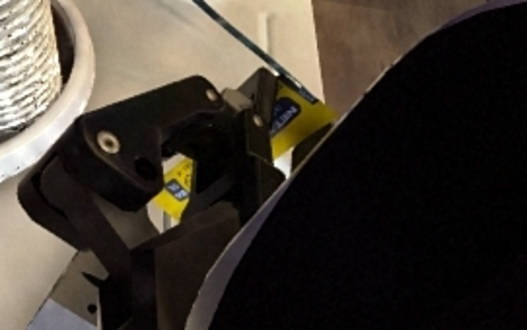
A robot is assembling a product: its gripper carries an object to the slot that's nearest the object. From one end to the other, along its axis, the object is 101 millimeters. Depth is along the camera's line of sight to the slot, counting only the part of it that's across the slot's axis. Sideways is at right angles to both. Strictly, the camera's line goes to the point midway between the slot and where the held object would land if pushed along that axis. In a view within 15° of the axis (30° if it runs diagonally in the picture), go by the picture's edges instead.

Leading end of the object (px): (164, 210)
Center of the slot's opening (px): (104, 286)
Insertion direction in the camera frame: [-0.54, 0.71, 0.45]
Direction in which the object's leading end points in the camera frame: [-0.65, 0.59, 0.48]
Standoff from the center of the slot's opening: 68 mm
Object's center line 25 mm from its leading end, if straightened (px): (190, 178)
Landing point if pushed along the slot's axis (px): (105, 283)
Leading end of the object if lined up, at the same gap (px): (163, 213)

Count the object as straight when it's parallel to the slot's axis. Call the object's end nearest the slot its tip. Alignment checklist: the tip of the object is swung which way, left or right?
left

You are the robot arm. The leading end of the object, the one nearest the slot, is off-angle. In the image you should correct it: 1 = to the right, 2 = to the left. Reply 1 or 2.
1
